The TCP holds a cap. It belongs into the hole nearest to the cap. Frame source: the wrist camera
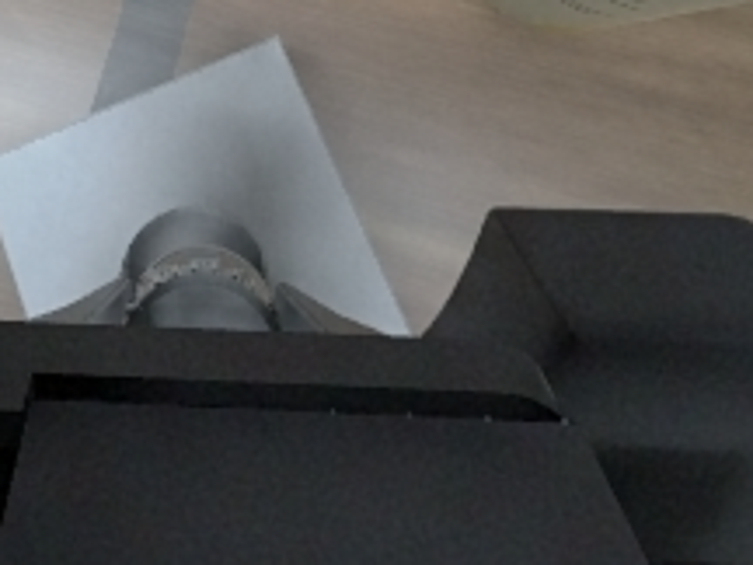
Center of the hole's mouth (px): [194, 286]
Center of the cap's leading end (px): [201, 321]
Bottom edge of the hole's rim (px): [194, 370]
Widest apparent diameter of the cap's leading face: 160 px
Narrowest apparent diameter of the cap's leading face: 144 px
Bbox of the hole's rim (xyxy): [119, 207, 269, 369]
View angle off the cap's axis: 15°
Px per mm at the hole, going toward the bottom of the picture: 4.3

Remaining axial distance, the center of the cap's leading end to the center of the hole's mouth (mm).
Hard to tell from nearly end-on: about 0 to 19 mm. A look from the side would settle it.
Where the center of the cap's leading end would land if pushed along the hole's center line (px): [201, 302]

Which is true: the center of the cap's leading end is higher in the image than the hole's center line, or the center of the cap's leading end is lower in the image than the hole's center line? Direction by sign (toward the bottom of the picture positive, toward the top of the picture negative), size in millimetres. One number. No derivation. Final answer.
+3.7

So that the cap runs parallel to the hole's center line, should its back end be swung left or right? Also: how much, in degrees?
0°
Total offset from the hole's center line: 4.2 mm
